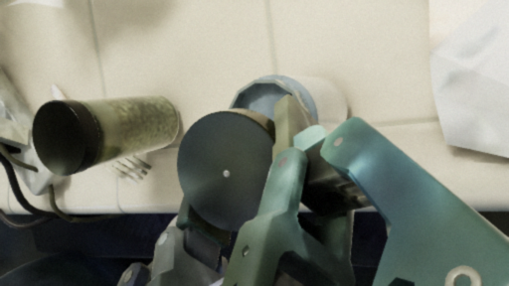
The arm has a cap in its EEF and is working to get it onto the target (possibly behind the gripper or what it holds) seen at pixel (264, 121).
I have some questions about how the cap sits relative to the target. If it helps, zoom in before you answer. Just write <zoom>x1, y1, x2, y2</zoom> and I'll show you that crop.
<zoom>140, 40, 370, 270</zoom>
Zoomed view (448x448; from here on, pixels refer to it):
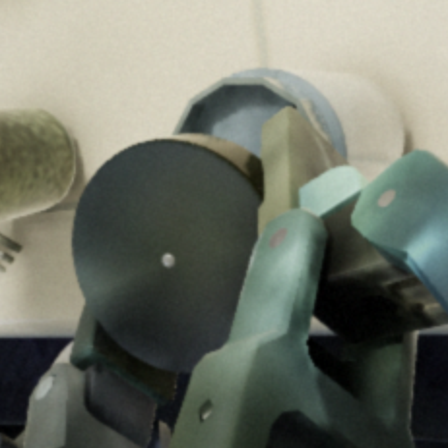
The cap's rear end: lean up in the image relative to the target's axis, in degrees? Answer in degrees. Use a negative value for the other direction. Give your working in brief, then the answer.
Leading end at [199, 245]
10 mm back along its center line: [175, 257]
If it were straight, that would be at [175, 255]
The difference has a component of 1.7 px down in the image
At about 5.41 px/mm, that's 1.7 / 5.41 = 0.3 mm
Its rear end leans asin(0.3 / 10) = 2° that way, so its leading end points up in the image
=> -2
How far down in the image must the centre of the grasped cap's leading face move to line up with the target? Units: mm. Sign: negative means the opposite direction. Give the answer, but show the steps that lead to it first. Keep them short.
Leading end at [199, 245], target at [242, 159]
Gap along the axis ≈ 28.6 mm
Pushed straight on, it lands at [254, 221]
Its miss has a component of 63.1 px down in the image
Scale that way ≈ 4.32 px/mm
Offset = 63.1 / 4.32 = 14.6 mm
=> -14.6
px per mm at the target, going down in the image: 4.3
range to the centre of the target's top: 17.0 cm
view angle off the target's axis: 24 degrees
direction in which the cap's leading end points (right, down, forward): [0.42, -0.17, 0.89]
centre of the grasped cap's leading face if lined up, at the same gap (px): [184, 172]
